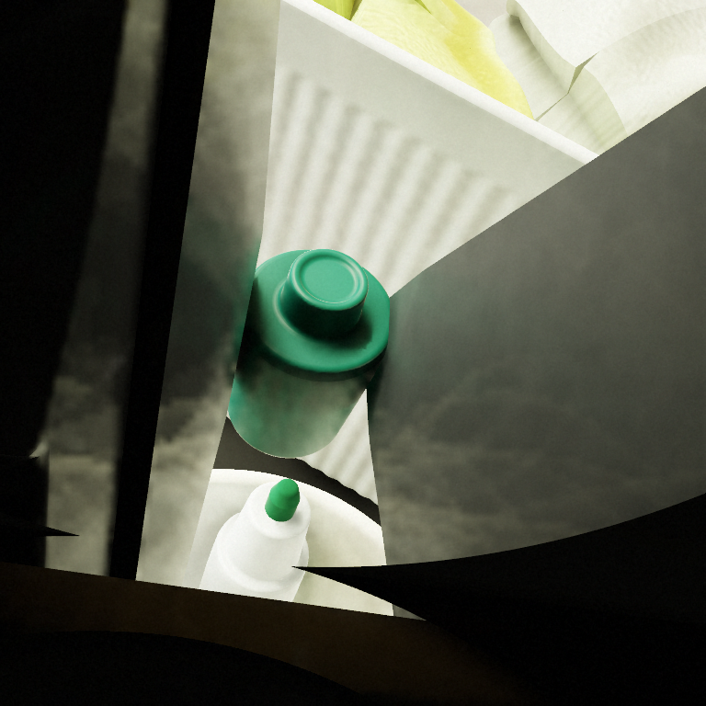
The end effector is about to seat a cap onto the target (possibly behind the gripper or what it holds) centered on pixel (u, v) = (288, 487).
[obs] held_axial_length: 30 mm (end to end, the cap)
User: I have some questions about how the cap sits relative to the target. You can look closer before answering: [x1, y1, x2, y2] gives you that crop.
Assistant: [130, 230, 420, 520]
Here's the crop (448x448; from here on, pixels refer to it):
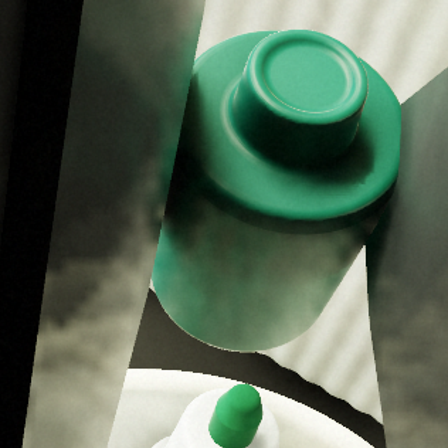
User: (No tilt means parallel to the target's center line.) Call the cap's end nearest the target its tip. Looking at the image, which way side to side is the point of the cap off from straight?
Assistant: Right
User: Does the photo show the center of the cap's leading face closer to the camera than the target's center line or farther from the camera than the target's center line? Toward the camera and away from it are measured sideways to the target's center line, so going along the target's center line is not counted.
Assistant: Farther
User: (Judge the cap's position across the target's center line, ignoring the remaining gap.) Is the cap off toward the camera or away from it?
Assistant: away
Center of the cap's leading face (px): (240, 274)
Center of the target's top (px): (245, 396)
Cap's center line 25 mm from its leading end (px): (292, 108)
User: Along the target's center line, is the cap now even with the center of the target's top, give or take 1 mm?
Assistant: No
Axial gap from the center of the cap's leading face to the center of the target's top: 20 mm
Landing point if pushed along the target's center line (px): (201, 367)
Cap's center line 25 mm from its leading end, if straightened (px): (308, 112)
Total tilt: 3 deg
